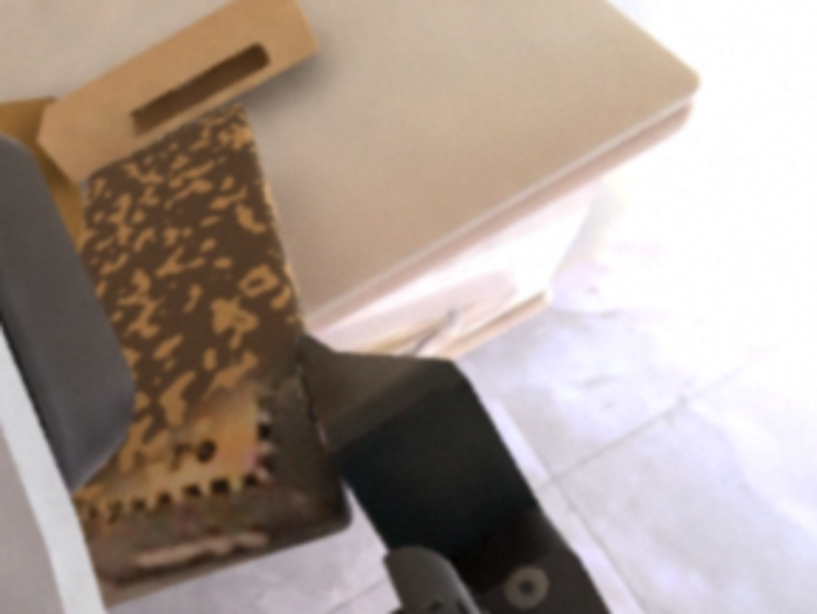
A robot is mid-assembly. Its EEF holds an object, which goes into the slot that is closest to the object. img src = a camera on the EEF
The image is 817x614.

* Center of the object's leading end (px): [168, 144]
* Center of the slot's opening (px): [194, 91]
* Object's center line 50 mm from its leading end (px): [171, 225]
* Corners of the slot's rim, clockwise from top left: [116, 120], [260, 40], [272, 63], [131, 141]
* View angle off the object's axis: 37 degrees
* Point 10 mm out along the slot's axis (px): [196, 101]
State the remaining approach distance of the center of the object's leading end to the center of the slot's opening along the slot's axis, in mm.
Unclear at this size: probably 18 to 47 mm. A closer look would settle it.
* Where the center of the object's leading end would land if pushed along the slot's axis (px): [163, 113]
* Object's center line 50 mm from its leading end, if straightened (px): [177, 213]
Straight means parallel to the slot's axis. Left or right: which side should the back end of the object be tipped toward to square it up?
Right
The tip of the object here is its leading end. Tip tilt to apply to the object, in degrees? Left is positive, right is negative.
+4°
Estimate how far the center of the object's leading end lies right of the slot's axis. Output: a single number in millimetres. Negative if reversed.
-16.6
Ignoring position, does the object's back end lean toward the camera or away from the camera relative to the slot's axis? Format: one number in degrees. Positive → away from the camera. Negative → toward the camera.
6
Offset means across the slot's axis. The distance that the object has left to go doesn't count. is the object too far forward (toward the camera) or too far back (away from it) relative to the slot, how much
too far back, 8.7 mm
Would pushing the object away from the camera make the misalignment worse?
Yes
